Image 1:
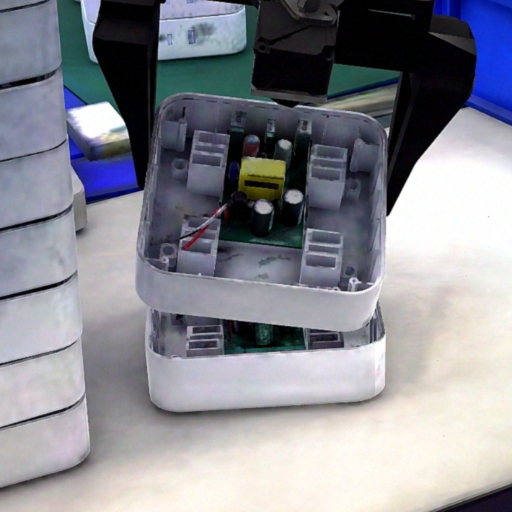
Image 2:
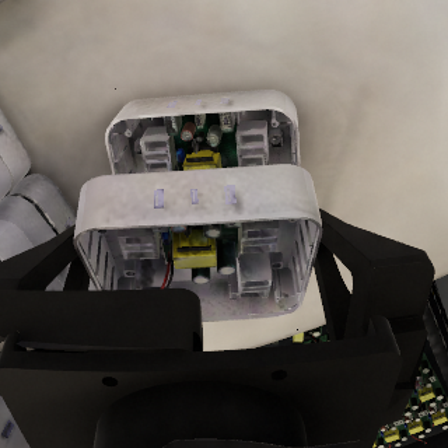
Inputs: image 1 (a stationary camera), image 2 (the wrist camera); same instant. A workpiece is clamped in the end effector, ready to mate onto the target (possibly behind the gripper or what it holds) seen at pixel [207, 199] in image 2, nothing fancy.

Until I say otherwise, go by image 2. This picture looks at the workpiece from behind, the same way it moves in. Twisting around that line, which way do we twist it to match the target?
Counterclockwise.

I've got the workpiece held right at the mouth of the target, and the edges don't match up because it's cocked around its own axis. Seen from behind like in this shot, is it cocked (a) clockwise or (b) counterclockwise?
a

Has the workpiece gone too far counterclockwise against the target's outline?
No

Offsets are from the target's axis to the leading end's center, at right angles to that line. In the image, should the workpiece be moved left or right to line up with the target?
Left

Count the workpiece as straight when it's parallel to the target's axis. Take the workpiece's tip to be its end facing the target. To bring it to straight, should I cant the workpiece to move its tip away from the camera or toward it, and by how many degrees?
Tip away from the camera, 21°

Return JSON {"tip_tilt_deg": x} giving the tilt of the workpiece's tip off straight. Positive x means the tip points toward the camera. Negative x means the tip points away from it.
{"tip_tilt_deg": 21}

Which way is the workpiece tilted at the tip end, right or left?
Left

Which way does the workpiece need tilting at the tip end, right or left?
Right
